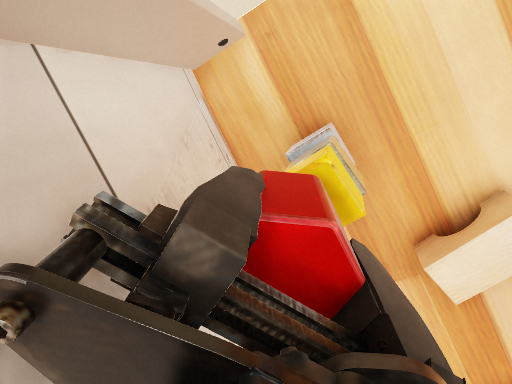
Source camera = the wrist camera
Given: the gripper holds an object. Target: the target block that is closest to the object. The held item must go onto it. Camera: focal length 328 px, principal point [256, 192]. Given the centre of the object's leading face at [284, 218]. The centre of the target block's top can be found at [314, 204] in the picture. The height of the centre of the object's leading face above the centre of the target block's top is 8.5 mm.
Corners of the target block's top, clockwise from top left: [264, 193], [327, 154], [367, 215], [302, 249]
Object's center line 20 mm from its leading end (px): [285, 243]
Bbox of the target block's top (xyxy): [264, 154, 367, 249]
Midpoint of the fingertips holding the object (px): [286, 235]
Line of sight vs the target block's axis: 19 deg
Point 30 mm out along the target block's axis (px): [306, 234]
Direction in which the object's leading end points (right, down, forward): [0.06, -0.34, 0.94]
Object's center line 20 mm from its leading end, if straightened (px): [274, 239]
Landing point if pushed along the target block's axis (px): [287, 211]
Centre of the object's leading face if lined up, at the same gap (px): [312, 211]

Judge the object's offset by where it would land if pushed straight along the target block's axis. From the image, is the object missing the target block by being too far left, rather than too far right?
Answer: Yes

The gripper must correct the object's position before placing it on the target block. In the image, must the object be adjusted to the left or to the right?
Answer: To the right

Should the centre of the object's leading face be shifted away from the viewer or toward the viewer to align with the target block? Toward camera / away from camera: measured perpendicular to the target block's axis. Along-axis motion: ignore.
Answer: Toward

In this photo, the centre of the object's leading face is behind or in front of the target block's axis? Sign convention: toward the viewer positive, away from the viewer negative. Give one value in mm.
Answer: -7

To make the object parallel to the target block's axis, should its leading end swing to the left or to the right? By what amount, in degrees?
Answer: 11 deg right

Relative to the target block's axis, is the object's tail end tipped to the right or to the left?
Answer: Right
